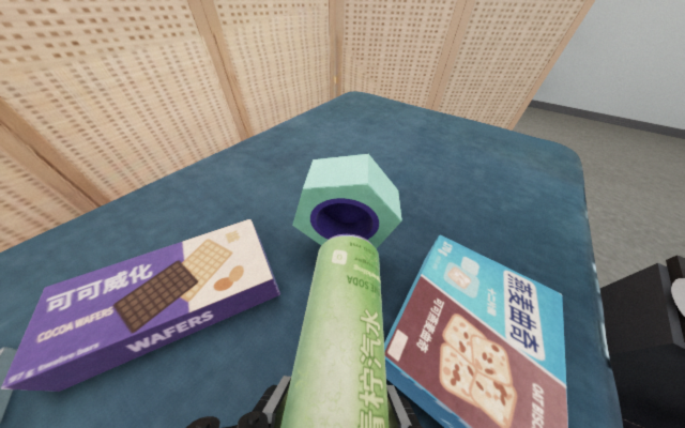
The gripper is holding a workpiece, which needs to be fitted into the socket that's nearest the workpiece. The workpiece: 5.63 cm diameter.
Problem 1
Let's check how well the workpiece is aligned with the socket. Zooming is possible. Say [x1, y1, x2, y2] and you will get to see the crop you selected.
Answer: [190, 78, 540, 428]
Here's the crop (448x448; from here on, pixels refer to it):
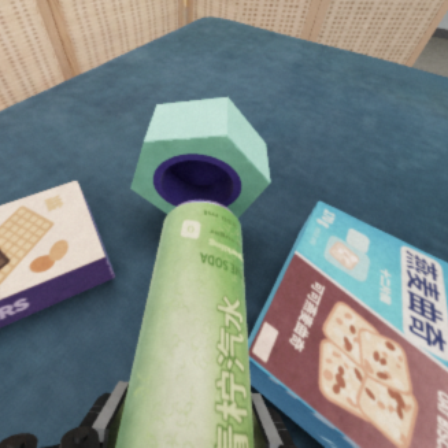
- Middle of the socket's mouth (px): (196, 186)
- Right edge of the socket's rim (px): (233, 190)
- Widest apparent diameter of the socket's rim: 73 px
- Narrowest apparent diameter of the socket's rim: 47 px
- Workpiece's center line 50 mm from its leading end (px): (197, 286)
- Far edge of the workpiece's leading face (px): (200, 241)
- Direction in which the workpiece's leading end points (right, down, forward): [0.08, -0.65, 0.75]
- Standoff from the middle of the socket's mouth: 32 mm
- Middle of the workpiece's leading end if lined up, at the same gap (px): (192, 218)
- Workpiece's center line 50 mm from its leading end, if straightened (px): (196, 290)
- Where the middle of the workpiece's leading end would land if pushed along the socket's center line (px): (205, 189)
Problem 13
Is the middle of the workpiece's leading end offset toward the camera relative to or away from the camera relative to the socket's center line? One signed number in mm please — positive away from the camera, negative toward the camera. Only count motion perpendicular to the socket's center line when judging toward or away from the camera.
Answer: 2
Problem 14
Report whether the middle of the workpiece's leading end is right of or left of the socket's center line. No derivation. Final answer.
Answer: Right
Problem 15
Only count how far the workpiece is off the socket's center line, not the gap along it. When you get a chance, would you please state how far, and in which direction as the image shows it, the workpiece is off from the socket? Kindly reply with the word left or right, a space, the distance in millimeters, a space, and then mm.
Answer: right 8 mm
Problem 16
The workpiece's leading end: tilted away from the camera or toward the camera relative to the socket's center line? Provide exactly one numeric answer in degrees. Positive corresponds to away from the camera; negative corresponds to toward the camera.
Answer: 6.4
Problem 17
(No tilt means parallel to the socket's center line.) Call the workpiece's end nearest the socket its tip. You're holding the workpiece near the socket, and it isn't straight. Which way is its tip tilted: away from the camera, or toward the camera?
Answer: away
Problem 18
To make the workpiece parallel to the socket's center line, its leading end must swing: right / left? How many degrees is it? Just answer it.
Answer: Right, 0.6 degrees
